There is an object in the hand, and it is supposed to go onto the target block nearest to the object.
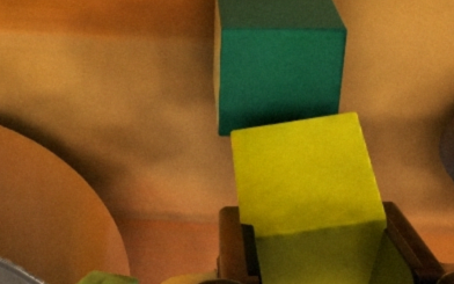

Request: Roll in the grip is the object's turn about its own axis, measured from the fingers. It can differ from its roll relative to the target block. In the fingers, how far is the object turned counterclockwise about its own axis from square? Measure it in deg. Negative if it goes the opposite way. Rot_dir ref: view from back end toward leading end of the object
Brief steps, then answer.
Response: Across its leading end, its midline runs from x=238, y=168 to x=358, y=149
Square in the fingers, that would run from x=237, y=161 to x=357, y=156
So it's rolled about 10° counterclockwise
Answer: 10
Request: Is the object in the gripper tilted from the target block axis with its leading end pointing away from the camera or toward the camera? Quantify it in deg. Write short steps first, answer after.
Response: Leading end at x=297, y=159
20 mm back along its center line: x=311, y=230
If it were straight, that would be at x=311, y=212
The difference has a component of 19.9 px away from the camera
At about 3.61 px/mm, that's 19.9 / 3.61 = 5.5 mm
Its back end leans asin(5.5 / 20) = 16° that way, so its leading end points toward the camera
Answer: toward, 16°
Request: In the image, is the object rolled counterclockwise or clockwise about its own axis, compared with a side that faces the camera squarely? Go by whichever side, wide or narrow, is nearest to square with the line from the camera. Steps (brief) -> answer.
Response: Across its leading end, its midline runs from x=238, y=168 to x=358, y=149
Square to the camera, that would run from x=238, y=169 to x=358, y=148
So it's rolled about 2° clockwise
Answer: clockwise
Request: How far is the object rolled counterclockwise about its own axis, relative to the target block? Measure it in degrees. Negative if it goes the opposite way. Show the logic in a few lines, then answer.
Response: Across its leading end, its midline runs from x=238, y=168 to x=358, y=149
Matched to the target block, that would run from x=238, y=160 to x=357, y=157
So it's rolled about 11° counterclockwise
Answer: 11
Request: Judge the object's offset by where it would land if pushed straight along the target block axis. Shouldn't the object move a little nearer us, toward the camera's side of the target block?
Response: Yes
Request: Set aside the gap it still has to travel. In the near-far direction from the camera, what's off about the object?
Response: It's too far from the camera.
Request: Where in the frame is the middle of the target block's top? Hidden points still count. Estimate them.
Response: x=281, y=85
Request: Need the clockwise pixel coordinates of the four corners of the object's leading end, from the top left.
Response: x=229, y=129, x=356, y=109, x=359, y=185, x=246, y=202
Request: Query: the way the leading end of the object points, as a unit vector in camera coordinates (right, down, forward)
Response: [-0.05, -0.67, 0.74]
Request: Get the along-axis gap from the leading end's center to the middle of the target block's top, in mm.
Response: 5.8 mm
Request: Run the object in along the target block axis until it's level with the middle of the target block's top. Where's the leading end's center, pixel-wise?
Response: x=294, y=145
